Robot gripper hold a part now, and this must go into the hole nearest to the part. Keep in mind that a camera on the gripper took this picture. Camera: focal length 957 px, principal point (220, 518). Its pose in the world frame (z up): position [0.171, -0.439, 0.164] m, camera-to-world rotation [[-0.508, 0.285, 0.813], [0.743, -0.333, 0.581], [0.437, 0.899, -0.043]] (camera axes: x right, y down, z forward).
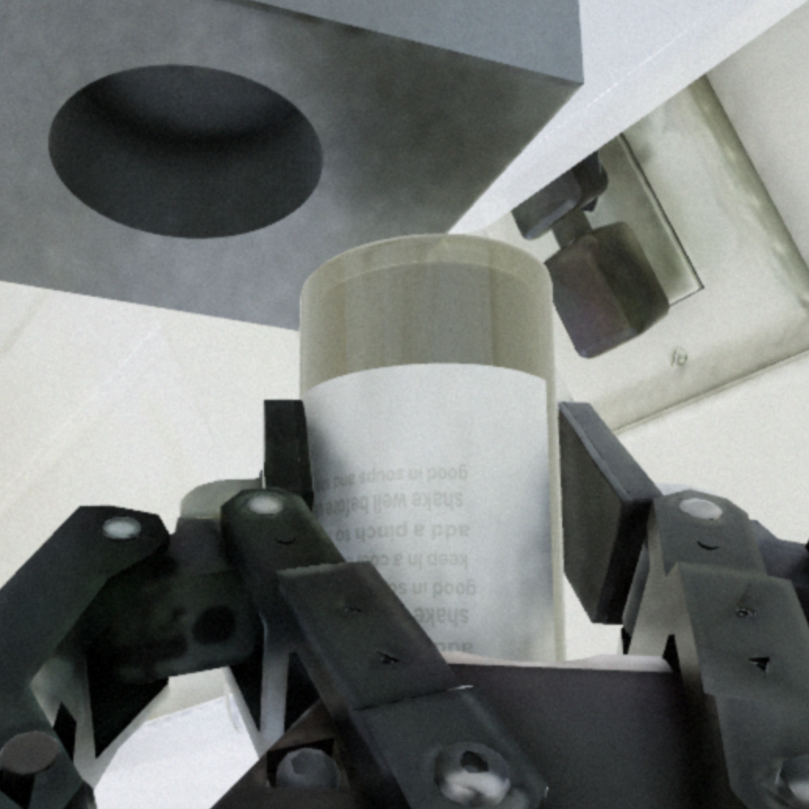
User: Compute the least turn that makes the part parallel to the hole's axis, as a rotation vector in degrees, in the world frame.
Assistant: [4, -3, -2]
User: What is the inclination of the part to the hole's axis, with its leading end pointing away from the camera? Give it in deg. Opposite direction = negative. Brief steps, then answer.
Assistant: If it were straight, the part would be seen about 61° from end-on
It's seen about 67° from end-on
Its rear end leans 67 - 61 = 6° further from the camera, so its leading end points nearer to the camera
Final answer: -6
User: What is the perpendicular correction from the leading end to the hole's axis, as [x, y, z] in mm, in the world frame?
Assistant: [9.7, -36.7, -22.8]
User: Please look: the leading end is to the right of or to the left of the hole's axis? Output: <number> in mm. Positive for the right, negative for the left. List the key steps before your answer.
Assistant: Leading end at (422, 284), hole at (186, 163)
Gap along the axis ≈ 13.0 mm
Pushed straight in, it lands at (421, 219)
Its miss has a component of 236.9 px to the right
Scale that way ≈ 5.77 px/mm
Offset = 236.9 / 5.77 = 41.1 mm
Final answer: 41.1
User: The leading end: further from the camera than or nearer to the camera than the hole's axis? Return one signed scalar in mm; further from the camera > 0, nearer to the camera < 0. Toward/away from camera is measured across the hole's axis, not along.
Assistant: 16.5
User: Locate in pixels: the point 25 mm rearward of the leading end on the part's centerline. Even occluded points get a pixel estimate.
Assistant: (424, 421)
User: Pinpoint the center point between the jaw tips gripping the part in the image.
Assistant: (415, 446)
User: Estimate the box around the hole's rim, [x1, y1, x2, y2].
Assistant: [49, 65, 322, 238]
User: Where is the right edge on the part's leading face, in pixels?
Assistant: (545, 283)
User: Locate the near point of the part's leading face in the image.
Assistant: (440, 227)
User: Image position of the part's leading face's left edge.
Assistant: (302, 285)
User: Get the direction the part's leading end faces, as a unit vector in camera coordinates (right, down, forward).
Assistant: [0.02, -0.98, 0.17]
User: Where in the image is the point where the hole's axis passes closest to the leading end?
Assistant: (181, 232)
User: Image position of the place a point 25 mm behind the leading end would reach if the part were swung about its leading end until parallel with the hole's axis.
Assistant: (424, 416)
